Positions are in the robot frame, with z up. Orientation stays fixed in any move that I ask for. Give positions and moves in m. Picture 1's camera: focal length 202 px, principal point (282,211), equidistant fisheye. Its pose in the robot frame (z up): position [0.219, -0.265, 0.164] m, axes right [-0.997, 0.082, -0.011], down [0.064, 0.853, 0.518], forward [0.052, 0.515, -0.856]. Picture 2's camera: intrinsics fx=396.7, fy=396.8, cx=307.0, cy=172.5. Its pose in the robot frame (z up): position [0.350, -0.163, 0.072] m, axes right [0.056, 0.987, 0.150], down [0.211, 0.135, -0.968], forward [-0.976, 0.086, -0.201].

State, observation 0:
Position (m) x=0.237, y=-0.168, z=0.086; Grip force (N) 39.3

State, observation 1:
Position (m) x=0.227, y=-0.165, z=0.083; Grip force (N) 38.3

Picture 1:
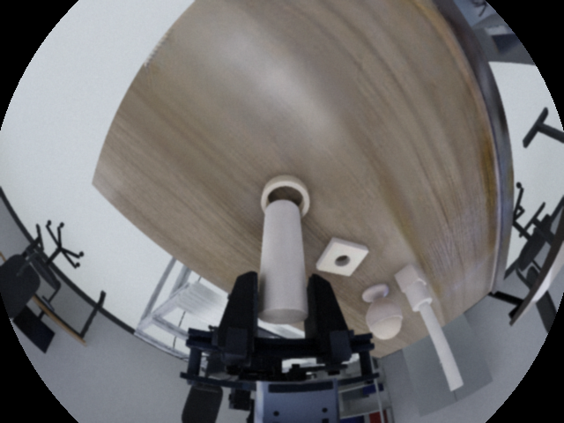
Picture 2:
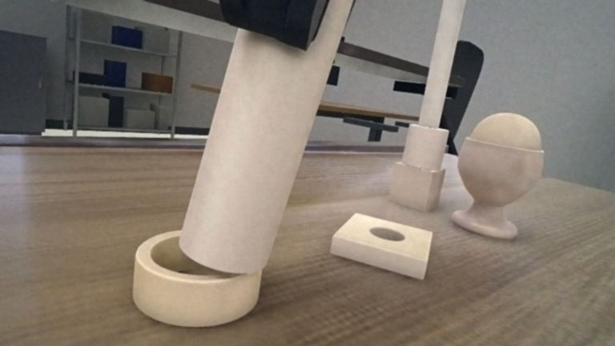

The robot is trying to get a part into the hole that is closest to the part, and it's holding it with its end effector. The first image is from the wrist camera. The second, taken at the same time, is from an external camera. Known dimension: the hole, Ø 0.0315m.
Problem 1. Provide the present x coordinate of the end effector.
0.227 m
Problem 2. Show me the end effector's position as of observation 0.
x=0.237, y=-0.168, z=0.086
